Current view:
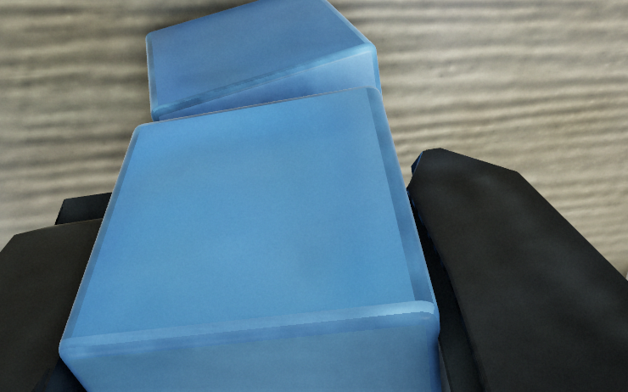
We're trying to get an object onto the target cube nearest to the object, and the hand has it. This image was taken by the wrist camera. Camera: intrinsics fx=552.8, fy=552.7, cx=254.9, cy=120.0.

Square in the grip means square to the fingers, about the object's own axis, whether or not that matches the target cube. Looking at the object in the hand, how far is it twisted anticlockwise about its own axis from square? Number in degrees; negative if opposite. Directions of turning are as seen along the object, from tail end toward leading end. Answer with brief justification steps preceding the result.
Across its leading end, its midline runs from (169, 205) to (389, 173)
Square in the fingers, that would run from (169, 205) to (389, 173)
So it's rolled about 0°
So: 0
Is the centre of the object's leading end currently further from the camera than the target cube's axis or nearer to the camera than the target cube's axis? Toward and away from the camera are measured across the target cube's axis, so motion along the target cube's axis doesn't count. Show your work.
Leading end at (275, 190), target cube at (288, 171)
Gap along the axis ≈ 4.4 mm
Pushed straight on, it lands at (268, 171)
Its miss has a component of 8.1 px nearer to the camera
Scale that way ≈ 5.85 px/mm
Offset = 8.1 / 5.85 = 1.4 mm
So: nearer
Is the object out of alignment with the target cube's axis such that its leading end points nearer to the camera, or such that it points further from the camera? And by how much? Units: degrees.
nearer, 3 deg
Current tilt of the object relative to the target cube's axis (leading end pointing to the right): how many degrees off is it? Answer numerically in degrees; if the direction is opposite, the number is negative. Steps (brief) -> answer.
Leading end at (275, 190)
20 mm back along its center line: (274, 327)
If it were straight, that would be at (321, 307)
The difference has a component of 51.3 px to the left
At about 9.99 px/mm, that's 51.3 / 9.99 = 5.1 mm
Its tail end leans asin(5.1 / 20) = 15° that way, so its leading end points to the right
So: 15
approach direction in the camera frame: [-0.19, -0.48, 0.86]
